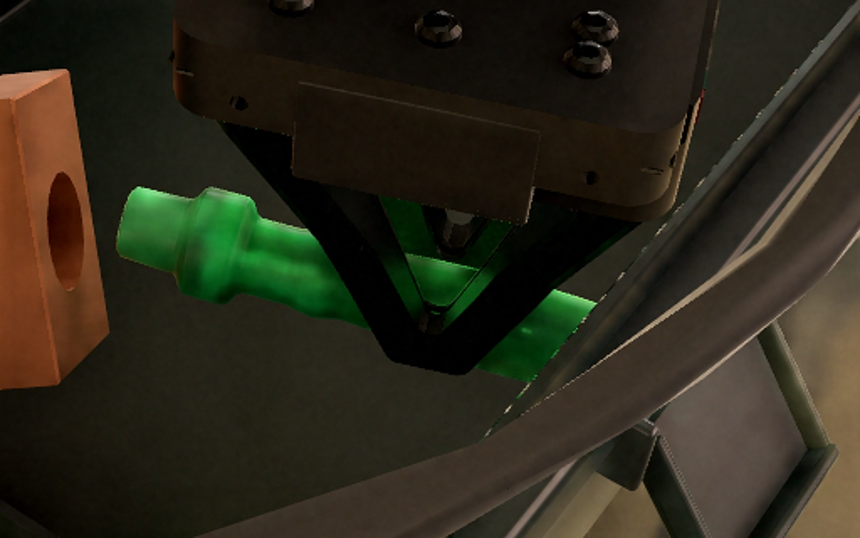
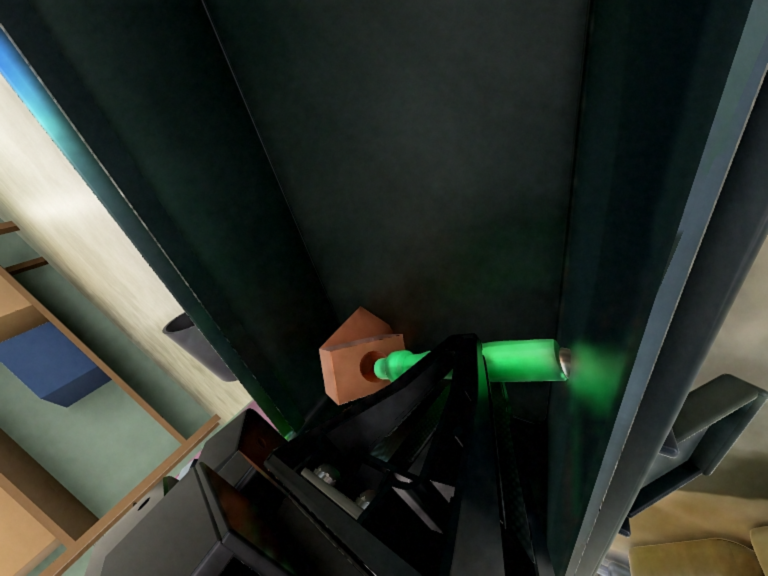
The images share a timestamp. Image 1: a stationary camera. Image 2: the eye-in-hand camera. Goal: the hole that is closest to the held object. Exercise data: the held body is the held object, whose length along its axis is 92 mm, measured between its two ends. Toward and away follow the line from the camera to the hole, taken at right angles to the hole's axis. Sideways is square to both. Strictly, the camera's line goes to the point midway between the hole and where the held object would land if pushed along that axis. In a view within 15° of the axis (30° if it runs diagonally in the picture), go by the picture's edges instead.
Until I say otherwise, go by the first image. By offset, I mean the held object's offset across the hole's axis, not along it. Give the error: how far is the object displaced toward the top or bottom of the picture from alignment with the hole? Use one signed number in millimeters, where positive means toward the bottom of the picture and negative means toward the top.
-0.9 mm
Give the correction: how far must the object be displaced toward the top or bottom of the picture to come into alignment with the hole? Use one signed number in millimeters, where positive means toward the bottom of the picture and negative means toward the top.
+0.9 mm
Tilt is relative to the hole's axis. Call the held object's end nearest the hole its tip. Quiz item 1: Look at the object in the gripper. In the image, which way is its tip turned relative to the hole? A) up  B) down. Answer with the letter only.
A
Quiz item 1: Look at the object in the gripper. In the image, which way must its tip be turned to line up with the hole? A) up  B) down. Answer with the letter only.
B
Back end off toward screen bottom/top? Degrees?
Toward screen bottom, 19.7°
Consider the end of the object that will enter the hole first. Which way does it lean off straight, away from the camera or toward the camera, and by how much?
Toward the camera, 7.0°
